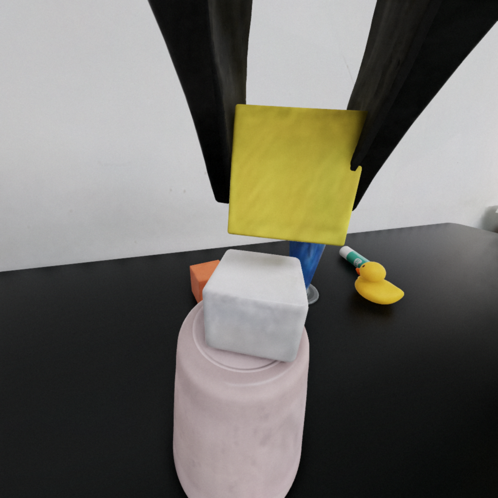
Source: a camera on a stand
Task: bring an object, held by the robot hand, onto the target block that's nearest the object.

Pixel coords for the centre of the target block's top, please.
(259, 269)
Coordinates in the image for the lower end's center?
(281, 232)
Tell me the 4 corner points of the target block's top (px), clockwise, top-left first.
(227, 246), (300, 255), (309, 304), (201, 288)
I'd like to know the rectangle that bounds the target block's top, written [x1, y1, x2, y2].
[201, 246, 309, 304]
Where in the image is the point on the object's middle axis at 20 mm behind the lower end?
(289, 175)
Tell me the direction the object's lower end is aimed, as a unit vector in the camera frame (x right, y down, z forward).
[-0.10, 0.96, 0.25]
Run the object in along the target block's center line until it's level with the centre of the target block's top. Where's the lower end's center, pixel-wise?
(277, 261)
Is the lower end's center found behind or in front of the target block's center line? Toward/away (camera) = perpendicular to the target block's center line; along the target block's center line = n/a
behind
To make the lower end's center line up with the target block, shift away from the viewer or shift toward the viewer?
toward
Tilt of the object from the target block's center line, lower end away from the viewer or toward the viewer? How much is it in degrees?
11 deg toward
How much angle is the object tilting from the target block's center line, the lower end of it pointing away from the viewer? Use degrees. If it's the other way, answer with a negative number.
-11
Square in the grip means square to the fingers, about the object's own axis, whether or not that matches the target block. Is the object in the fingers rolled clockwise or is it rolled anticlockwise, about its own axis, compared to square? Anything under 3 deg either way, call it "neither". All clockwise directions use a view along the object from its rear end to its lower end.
neither
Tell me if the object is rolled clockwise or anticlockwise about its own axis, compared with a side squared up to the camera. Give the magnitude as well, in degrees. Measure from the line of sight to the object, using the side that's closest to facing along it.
4 deg anticlockwise
